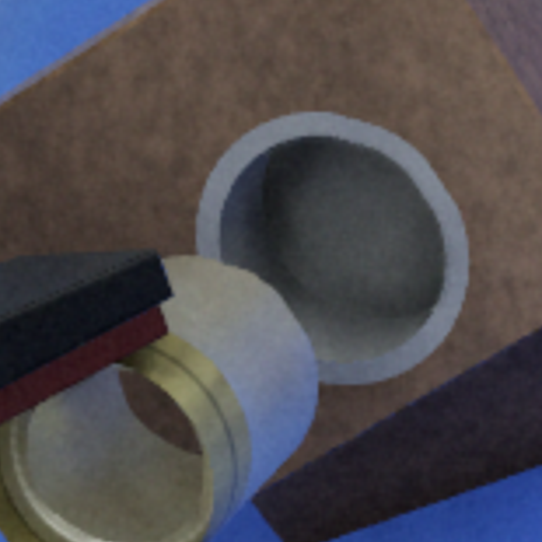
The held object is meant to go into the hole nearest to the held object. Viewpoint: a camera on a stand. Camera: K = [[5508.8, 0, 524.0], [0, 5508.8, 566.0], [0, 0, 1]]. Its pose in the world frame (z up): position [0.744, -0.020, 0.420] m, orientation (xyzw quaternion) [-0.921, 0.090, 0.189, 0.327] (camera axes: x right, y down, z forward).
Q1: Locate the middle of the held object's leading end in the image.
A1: [204, 369]
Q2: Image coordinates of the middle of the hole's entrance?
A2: [331, 249]
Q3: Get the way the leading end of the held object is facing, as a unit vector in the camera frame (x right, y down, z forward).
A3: [0.28, -0.36, 0.89]
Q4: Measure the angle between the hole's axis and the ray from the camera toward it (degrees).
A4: 26
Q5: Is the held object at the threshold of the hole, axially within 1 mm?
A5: no
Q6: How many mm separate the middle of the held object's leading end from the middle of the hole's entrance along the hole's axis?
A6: 32 mm
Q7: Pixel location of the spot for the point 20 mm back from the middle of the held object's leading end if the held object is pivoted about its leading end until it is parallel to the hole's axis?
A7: [133, 440]
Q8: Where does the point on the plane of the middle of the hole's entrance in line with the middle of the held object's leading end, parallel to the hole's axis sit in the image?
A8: [309, 264]
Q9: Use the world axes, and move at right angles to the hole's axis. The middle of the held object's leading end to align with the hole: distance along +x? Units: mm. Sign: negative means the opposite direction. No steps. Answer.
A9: 3
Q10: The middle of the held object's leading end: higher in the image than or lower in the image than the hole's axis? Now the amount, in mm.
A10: 2 mm lower
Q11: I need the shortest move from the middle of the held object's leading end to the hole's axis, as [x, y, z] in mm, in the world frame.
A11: [2.9, 0.2, 0.8]
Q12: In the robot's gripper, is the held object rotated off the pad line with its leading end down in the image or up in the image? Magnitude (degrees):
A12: 1° down
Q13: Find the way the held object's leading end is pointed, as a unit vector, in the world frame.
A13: [0.10, 0.83, -0.55]
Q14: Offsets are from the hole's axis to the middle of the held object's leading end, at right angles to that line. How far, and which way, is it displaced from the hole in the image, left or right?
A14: 2 mm left
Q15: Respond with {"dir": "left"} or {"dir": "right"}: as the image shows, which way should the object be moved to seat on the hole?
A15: {"dir": "right"}
